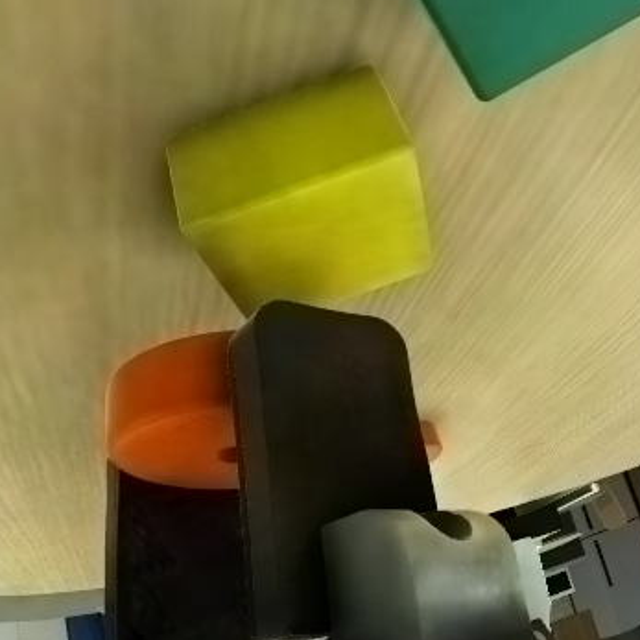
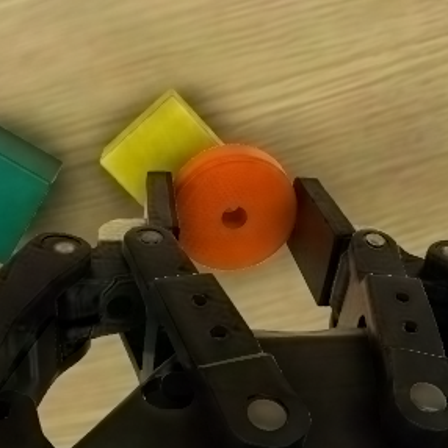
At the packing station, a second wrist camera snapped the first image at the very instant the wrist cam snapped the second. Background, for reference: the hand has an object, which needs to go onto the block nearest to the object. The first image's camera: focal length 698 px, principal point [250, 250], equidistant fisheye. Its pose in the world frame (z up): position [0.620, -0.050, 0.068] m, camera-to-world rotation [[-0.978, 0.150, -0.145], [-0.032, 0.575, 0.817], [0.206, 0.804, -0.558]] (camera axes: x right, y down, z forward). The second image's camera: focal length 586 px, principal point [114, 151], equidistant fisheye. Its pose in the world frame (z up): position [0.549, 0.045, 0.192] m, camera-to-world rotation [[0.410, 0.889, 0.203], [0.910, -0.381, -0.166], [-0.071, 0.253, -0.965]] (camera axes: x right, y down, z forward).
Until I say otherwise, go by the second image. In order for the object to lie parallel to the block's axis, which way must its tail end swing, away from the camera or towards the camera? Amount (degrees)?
8° towards
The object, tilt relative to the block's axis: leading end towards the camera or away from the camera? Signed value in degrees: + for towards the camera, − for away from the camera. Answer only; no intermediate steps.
8
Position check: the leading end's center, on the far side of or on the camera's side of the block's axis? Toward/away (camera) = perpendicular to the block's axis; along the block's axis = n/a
Far side
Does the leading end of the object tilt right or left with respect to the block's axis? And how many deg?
1° left
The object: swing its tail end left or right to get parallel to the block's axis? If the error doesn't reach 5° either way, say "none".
none
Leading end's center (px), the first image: [236, 387]
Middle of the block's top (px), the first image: [323, 253]
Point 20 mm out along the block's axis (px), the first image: [364, 382]
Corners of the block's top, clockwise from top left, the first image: [177, 232], [415, 145], [435, 270], [253, 333]
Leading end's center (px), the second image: [229, 201]
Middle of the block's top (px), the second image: [168, 164]
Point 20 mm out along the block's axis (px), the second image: [169, 184]
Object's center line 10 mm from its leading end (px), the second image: [235, 216]
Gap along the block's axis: 11.6 mm
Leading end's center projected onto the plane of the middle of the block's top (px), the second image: [225, 188]
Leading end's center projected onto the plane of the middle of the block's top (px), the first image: [221, 318]
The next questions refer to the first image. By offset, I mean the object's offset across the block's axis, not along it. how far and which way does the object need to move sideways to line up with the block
16.7 mm right
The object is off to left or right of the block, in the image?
Left
